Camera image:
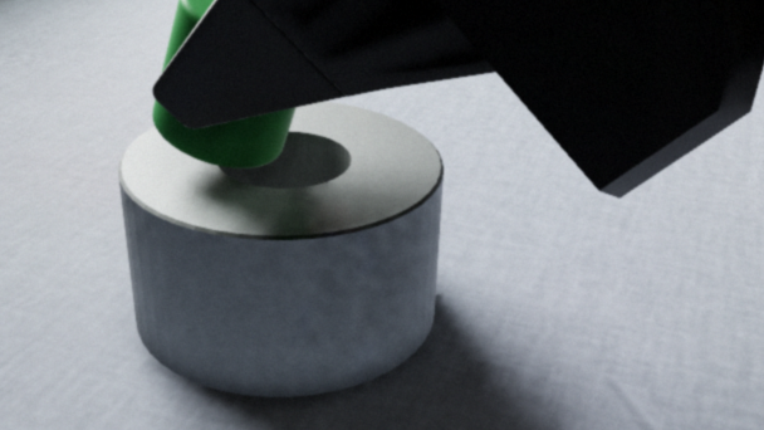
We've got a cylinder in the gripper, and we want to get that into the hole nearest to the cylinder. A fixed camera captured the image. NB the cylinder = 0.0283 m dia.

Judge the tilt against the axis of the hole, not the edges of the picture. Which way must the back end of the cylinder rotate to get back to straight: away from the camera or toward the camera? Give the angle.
Away from the camera, 7.3°

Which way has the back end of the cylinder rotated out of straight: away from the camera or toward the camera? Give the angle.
Toward the camera, 7.3°

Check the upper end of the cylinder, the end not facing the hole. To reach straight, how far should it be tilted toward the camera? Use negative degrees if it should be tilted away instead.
-7.3°

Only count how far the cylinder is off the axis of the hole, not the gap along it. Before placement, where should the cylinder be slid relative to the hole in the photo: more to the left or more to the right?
It should be slid more to the right.

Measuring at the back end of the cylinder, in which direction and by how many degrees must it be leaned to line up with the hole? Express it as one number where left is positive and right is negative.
+16.4°

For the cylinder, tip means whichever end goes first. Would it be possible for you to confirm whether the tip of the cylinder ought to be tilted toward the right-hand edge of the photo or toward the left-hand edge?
It ought to be tilted toward the right-hand edge.

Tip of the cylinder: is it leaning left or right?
Left.
